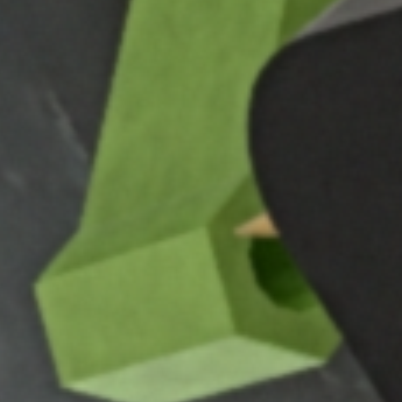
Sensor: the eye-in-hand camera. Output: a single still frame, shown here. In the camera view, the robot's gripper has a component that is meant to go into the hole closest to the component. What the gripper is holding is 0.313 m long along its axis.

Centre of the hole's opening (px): [296, 255]
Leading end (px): [236, 231]
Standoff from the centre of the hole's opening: 1.0 mm

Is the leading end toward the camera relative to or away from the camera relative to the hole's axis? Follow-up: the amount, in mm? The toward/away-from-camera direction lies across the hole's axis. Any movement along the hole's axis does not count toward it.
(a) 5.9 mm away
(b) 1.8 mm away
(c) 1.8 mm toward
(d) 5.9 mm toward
d

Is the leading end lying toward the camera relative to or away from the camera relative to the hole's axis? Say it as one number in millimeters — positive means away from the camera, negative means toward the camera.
-5.9

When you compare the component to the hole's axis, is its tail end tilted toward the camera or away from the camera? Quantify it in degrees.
Hard to tell from this view: somewhere between 10 degrees toward and 19 degrees away. A closer look or another angle would help.

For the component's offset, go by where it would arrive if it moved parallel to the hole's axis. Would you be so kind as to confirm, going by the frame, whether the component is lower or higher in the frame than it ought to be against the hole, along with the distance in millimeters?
Higher, 3.5 mm

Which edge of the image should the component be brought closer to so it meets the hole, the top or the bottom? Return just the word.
bottom

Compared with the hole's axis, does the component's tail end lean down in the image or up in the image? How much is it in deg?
Can't tell exactly from this view: somewhere between 1 degree up and 28 degrees down. I'd look again from closer, or from another side.
